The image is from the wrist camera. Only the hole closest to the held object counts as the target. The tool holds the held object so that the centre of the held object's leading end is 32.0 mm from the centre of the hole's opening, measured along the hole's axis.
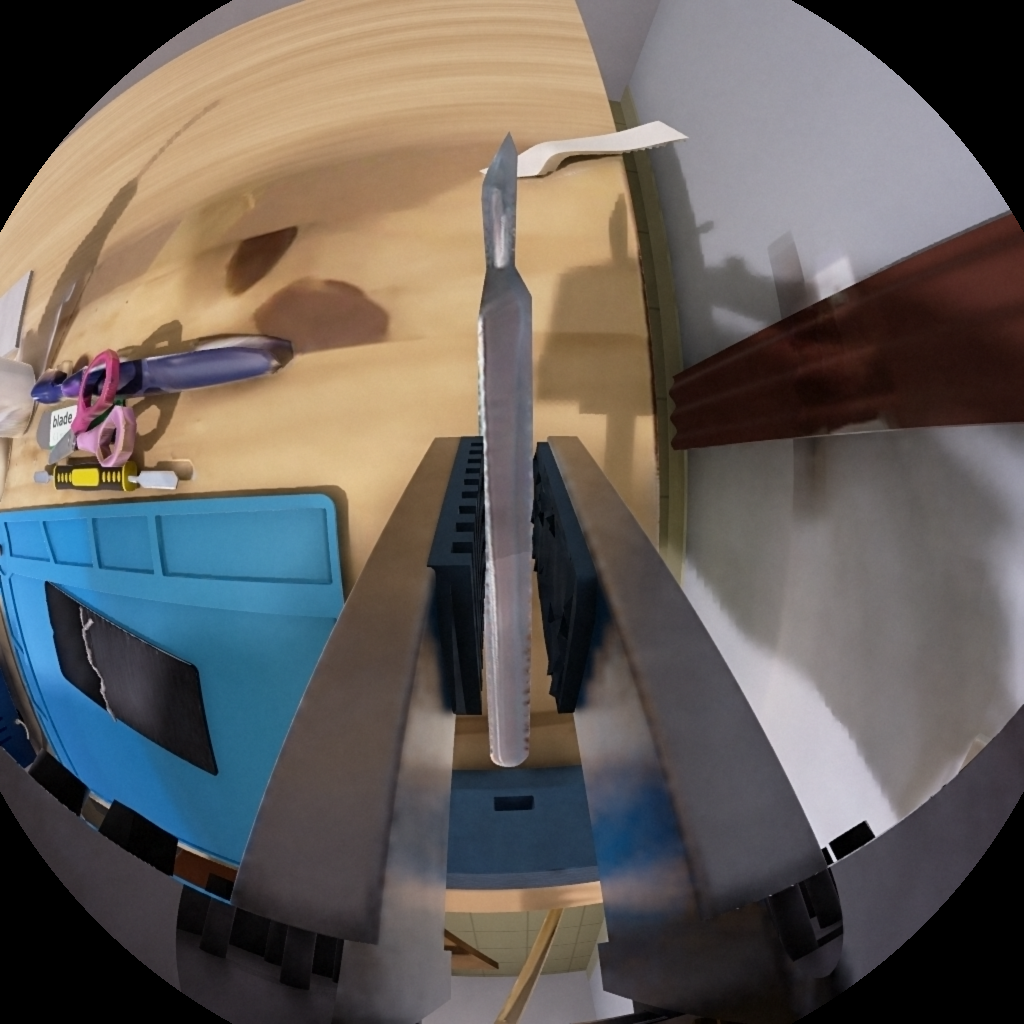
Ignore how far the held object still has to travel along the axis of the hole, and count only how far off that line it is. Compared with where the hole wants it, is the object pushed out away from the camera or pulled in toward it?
Pulled in
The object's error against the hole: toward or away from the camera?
Toward
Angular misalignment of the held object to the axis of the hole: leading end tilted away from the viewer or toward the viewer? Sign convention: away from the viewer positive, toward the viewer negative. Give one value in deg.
-14.1
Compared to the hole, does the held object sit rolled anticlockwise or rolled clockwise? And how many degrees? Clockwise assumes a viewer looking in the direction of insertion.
clockwise, 0.6°
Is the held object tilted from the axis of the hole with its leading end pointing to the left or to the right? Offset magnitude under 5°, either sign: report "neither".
neither
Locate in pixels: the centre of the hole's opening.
[513, 803]
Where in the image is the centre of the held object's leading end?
[508, 765]
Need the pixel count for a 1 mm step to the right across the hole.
3.1
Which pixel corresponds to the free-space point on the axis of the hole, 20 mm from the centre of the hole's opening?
[514, 778]
